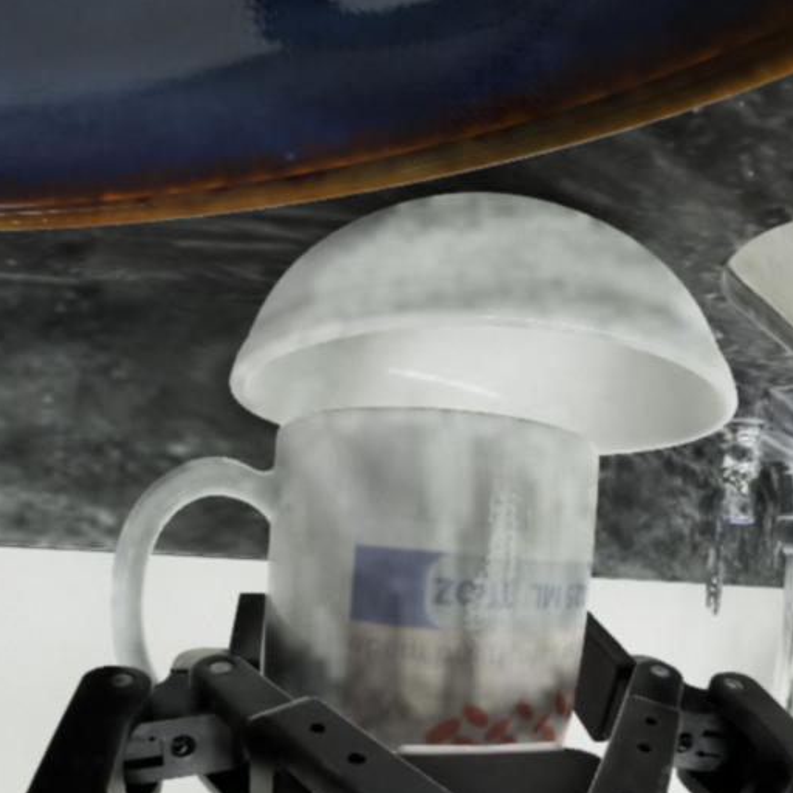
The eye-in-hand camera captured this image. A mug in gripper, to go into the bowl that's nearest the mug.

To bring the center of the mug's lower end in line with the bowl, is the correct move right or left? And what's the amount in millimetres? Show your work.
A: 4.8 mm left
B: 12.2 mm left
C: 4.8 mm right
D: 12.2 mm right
Leading end at (438, 439), bowl at (483, 414)
Gap along the axis ≈ 11.1 mm
Pushed straight in, it lands at (439, 397)
Its miss has a component of 44.9 px left
Scale that way ≈ 3.67 px/mm
Offset = 44.9 / 3.67 = 12.2 mm
Answer: D

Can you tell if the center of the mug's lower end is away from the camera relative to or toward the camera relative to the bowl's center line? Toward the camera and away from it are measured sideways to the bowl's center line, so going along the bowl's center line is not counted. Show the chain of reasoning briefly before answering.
Leading end at (438, 439), bowl at (483, 414)
Gap along the axis ≈ 11.1 mm
Pushed straight in, it lands at (439, 397)
Its miss has a component of 15.2 px toward the camera
Scale that way ≈ 0.9 px/mm
Offset = 15.2 / 0.9 = 16.9 mm
Answer: Toward

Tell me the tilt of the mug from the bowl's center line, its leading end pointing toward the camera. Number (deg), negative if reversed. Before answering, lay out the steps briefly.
If it were straight, the mug would be seen about 79° from end-on
It's seen about 81° from end-on
Its back end leans 81 - 79 = 2° away from the camera, so its leading end points toward the camera
Answer: 2

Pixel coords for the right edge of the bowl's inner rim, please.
(705, 433)

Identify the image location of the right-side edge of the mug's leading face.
(594, 451)

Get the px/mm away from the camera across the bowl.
0.8

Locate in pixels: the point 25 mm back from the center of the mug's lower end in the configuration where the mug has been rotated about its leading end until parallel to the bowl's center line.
(433, 537)

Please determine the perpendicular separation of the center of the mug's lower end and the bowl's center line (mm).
20.9
